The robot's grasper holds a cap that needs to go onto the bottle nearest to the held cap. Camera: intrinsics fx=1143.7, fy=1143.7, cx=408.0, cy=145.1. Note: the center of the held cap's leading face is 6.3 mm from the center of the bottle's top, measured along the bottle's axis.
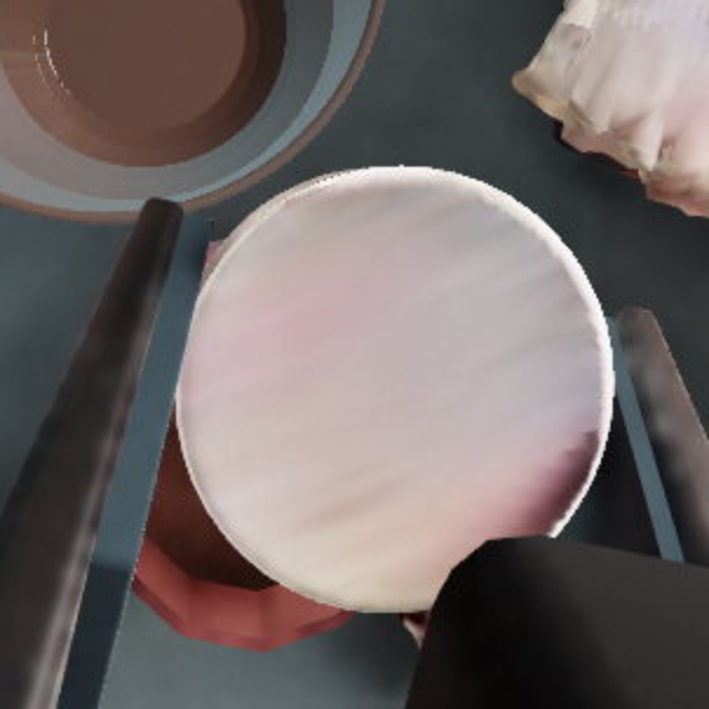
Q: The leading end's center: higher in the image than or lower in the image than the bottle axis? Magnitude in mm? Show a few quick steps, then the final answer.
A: Leading end at (374, 358), bottle at (263, 490)
Gap along the axis ≈ 6.3 mm
Pushed straight on, it lands at (366, 350)
Its miss has a component of 136.2 px toward the top of the picture
Scale that way ≈ 9.01 px/mm
Offset = 136.2 / 9.01 = 15.1 mm
Answer: Higher, 15.1 mm
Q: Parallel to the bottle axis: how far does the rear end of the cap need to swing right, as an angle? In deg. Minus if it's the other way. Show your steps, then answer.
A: Leading end at (374, 358)
10 mm back along its center line: (388, 374)
If it were straight, that would be at (388, 373)
The difference has a component of 0.3 px right
At about 9.99 px/mm, that's 0.3 / 9.99 = 0.0 mm
Its rear end leans asin(0.0 / 10) = 0° that way
Answer: 0
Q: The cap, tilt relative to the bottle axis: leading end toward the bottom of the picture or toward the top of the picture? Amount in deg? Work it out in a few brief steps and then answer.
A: Leading end at (374, 358)
10 mm back along its center line: (388, 374)
If it were straight, that would be at (388, 373)
The difference has a component of 1.1 px toward the bottom of the picture
At about 10.17 px/mm, that's 1.1 / 10.17 = 0.1 mm
Its rear end leans asin(0.1 / 10) = 1° that way, so its leading end points toward the top of the picture
Answer: Up, 1°
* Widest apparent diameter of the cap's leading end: 386 px
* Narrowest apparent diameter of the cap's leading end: 372 px
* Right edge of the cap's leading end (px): (557, 353)
